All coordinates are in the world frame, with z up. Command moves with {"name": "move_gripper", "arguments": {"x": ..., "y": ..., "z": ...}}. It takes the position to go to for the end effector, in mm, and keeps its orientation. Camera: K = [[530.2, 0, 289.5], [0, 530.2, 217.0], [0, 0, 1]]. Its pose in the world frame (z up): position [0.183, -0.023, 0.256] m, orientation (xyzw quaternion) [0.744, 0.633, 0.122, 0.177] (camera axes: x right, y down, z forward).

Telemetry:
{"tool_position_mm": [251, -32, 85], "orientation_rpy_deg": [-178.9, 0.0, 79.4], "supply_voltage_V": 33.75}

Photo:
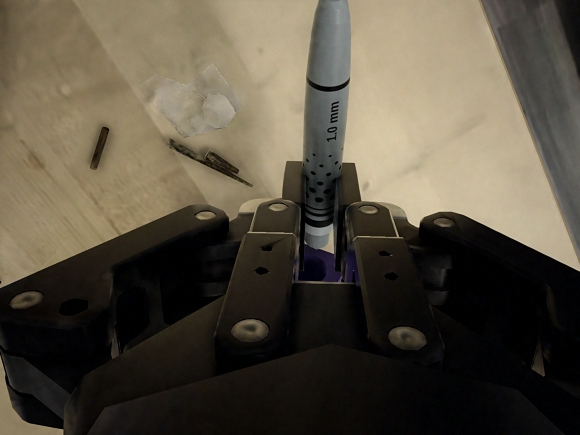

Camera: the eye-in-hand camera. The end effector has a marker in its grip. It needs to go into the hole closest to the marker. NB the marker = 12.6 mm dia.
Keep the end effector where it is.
{"name": "move_gripper", "arguments": {"x": 251, "y": -32, "z": 85}}
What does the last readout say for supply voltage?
33.75 V
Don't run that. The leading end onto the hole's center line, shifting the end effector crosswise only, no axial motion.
{"name": "move_gripper", "arguments": {"x": 253, "y": -36, "z": 94}}
